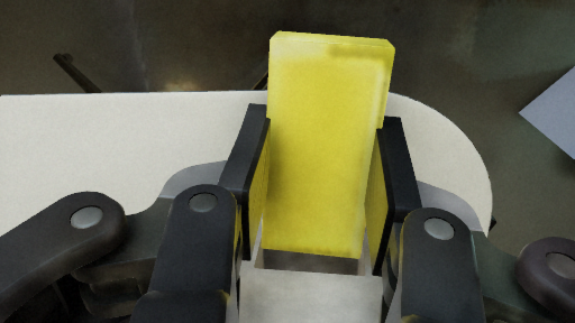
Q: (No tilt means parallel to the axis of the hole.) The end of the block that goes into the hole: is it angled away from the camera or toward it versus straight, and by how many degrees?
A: Toward the camera, 2.2°
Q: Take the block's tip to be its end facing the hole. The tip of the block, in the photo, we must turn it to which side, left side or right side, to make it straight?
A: right
